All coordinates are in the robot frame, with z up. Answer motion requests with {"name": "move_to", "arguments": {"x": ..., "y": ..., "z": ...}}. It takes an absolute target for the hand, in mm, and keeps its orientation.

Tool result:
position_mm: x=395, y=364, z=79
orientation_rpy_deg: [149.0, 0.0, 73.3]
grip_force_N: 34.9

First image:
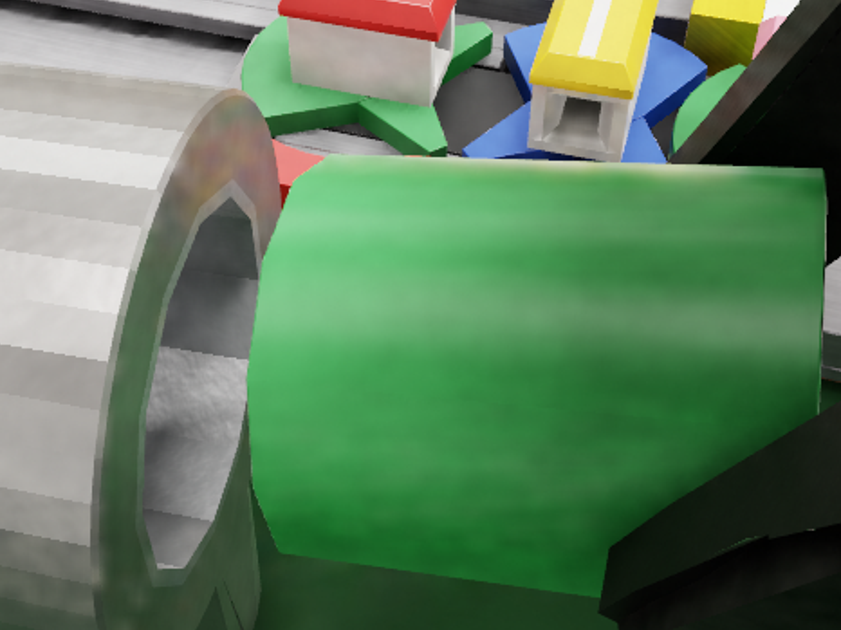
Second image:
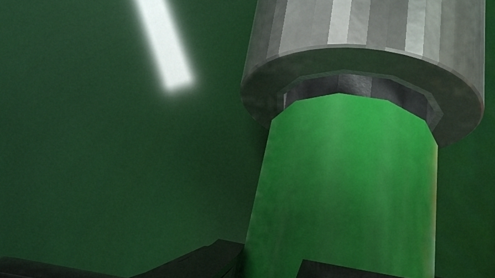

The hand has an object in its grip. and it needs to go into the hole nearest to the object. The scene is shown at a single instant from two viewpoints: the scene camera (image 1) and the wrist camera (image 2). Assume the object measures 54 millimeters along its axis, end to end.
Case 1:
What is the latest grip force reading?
34.9 N
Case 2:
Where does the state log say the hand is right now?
x=395, y=364, z=79
